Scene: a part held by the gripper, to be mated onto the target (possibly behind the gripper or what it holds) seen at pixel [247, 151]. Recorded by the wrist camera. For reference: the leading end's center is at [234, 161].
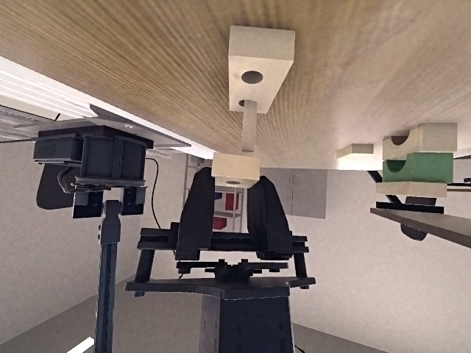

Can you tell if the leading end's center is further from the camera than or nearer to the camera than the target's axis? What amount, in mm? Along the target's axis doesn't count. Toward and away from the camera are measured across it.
Hard to tell from this view: probably between 10 mm nearer and 5 mm further. I'd look again from closer, or from another side.

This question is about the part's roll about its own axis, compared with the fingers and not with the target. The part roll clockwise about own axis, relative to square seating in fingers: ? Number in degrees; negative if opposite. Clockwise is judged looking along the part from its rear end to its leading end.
-10

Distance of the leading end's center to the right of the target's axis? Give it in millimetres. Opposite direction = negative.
-9

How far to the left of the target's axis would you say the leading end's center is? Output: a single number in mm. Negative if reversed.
9

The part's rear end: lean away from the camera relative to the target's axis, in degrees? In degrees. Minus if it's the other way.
-12

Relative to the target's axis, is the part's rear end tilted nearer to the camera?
yes
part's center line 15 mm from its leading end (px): [232, 182]
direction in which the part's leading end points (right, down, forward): [0.06, -0.97, 0.25]
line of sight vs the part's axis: 71 degrees
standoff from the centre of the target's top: 8 mm
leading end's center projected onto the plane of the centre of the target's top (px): [235, 151]
